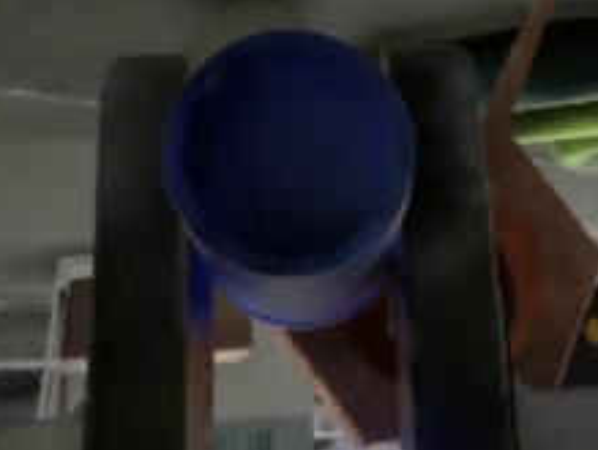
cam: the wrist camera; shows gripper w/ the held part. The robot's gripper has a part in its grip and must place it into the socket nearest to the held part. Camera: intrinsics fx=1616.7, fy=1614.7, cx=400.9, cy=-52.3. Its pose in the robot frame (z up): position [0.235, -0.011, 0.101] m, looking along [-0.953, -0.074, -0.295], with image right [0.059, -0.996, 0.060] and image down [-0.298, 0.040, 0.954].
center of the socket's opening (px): [435, 277]
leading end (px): [301, 221]
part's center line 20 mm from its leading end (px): [296, 184]
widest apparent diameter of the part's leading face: 213 px
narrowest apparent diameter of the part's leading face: 210 px
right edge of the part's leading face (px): [407, 222]
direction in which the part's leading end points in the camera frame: [-0.04, 0.31, 0.95]
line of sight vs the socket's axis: 7°
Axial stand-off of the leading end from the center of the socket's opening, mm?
Can't tell exactly when looking along the axis: probably 1 to 17 mm. A side view would help.
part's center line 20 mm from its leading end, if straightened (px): [301, 186]
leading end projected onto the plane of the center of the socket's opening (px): [301, 225]
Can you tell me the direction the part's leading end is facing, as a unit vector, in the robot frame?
[-1.00, -0.02, 0.01]
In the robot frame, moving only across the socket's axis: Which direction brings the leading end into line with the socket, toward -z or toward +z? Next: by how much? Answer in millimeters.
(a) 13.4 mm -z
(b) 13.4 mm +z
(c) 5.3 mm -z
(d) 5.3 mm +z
d
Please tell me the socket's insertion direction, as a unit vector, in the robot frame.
[-1.00, 0.00, 0.00]
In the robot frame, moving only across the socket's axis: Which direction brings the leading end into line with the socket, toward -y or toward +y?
-y
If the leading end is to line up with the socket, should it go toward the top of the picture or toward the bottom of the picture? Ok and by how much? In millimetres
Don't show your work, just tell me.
4.6 mm down
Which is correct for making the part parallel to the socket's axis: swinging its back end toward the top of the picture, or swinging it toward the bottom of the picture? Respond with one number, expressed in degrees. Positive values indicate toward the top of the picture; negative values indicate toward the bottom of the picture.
0
